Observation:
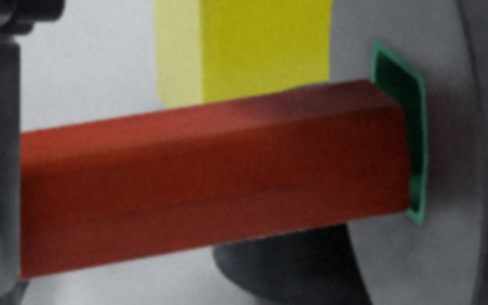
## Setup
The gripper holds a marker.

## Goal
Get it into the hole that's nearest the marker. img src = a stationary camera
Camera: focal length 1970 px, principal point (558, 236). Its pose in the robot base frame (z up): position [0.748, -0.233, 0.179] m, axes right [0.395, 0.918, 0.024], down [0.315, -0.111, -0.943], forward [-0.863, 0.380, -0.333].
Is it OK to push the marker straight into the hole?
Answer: No. Swing the marker's rear end 4 degrees up in the image, pivoting on its leading end. Move the marker 2 mm up in the image and 2 mm away from the camera. Then slide it straight in.
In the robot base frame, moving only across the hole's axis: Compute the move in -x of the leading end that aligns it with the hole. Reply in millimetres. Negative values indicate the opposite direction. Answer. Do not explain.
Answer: 3
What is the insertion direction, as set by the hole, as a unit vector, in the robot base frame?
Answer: [0.00, 1.00, 0.00]
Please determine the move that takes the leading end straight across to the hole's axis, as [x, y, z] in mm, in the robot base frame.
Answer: [-2.9, 0.0, 1.0]
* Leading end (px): (388, 143)
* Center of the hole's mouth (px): (397, 130)
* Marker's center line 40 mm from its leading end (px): (128, 187)
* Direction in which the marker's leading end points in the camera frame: [0.91, -0.18, 0.37]
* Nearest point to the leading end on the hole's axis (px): (382, 132)
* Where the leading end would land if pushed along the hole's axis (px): (403, 142)
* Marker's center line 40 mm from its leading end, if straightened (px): (126, 169)
